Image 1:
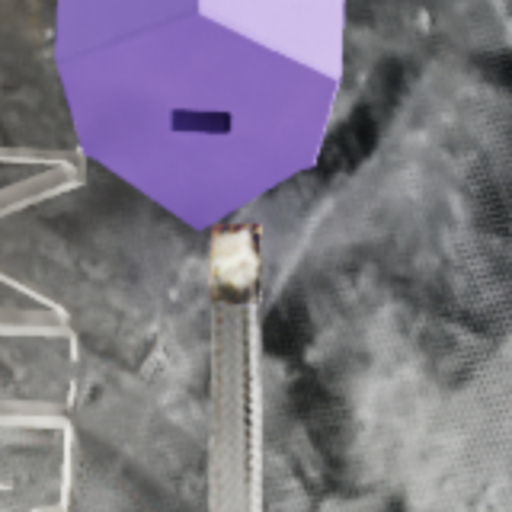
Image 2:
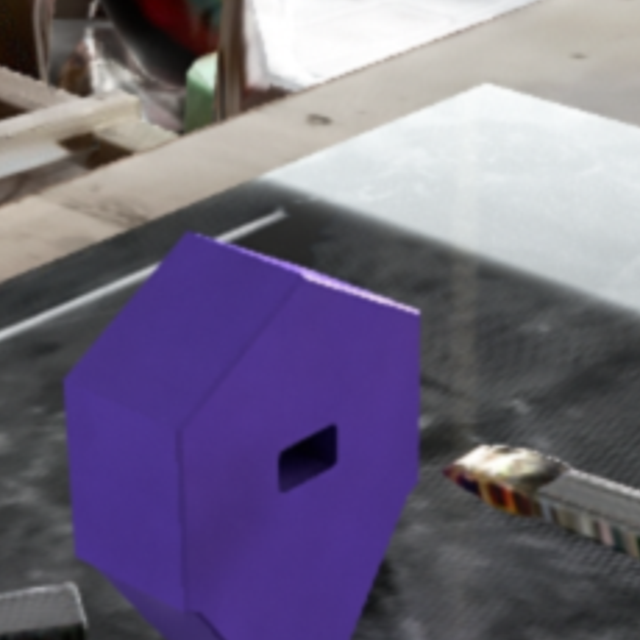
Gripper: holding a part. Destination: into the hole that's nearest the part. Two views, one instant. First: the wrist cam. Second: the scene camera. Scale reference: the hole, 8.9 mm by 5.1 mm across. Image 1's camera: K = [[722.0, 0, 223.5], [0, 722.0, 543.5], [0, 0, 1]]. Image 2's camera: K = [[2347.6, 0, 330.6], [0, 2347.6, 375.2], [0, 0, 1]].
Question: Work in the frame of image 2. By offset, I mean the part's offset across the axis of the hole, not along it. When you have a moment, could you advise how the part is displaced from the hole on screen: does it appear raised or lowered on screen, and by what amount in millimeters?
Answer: Raised, 5.9 mm
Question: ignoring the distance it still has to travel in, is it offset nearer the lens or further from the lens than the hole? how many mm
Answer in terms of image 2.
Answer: further from the lens, 2.5 mm
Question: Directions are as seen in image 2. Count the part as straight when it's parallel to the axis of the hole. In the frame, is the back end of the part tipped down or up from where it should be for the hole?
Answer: up
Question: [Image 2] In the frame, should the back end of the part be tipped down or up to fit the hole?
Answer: down
